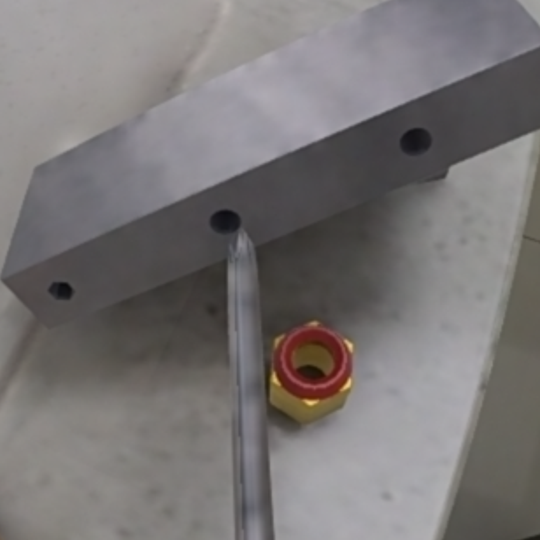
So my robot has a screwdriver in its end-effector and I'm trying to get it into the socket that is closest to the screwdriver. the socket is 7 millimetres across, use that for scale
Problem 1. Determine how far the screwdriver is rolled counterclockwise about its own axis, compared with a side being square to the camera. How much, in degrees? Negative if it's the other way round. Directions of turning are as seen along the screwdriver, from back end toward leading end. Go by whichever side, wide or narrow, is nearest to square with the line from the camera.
+26
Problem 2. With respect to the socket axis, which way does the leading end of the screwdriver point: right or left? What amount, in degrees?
0 degrees
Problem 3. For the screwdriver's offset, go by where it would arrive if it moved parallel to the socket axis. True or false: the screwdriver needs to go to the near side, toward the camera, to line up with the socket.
False
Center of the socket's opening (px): (225, 222)
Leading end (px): (240, 230)
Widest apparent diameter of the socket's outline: 32 px
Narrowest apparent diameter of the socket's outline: 25 px
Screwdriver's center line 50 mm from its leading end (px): (249, 437)
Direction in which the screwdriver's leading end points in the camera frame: [-0.05, -0.63, 0.78]
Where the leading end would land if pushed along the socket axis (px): (239, 203)
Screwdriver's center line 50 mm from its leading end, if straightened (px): (251, 435)
